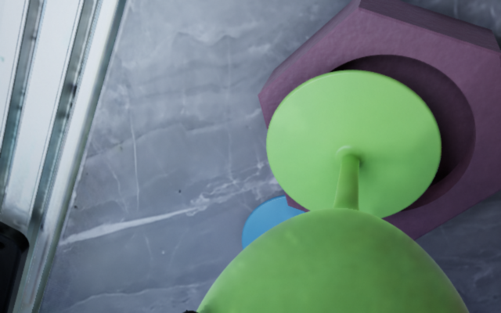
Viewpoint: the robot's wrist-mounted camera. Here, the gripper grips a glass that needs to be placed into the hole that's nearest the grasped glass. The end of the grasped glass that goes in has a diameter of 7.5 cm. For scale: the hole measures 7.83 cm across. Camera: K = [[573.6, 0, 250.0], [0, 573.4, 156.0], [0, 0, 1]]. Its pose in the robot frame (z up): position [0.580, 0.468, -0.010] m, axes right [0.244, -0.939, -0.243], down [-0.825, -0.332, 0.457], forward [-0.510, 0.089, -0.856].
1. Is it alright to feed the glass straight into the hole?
No. Tilt the glass's rear end 3° left and 2° toward the camera, pivoting on its leading end. Shift the glass 13 mm right and 2 mm toward the camera. Then push it straight in.
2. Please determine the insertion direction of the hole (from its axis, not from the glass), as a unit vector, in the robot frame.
[0.00, 0.00, -1.00]
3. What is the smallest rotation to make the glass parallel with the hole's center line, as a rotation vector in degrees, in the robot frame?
[-3, 2, 0]
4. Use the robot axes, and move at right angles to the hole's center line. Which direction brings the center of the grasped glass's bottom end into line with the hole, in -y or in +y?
-y
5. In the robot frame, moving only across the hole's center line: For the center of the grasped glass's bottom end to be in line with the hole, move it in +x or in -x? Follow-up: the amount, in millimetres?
+x, 4 mm
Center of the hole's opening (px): (382, 138)
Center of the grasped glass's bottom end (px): (351, 150)
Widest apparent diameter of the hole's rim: 179 px
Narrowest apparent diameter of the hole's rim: 157 px
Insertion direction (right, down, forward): [0.24, -0.46, 0.86]
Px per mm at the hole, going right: 2.3
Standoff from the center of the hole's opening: 12 mm
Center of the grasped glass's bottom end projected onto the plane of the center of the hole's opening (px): (353, 137)
